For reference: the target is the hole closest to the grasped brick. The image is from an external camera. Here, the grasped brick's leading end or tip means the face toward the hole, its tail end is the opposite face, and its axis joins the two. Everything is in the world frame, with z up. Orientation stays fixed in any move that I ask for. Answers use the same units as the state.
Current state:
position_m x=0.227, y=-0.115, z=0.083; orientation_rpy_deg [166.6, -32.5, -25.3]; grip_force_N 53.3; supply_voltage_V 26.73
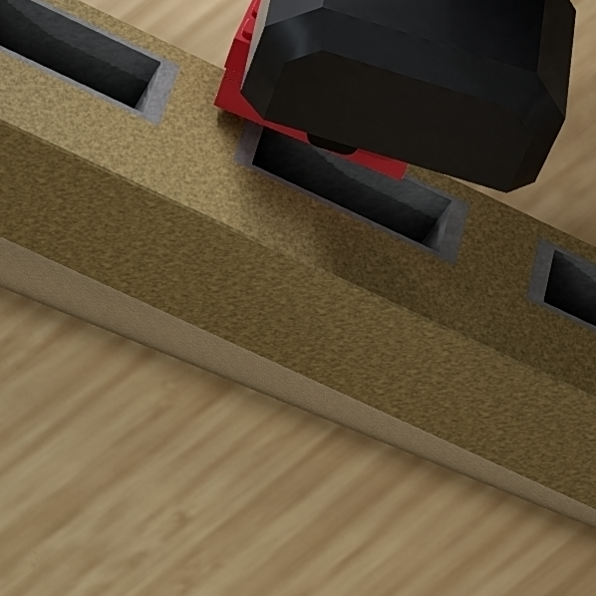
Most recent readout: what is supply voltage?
26.73 V
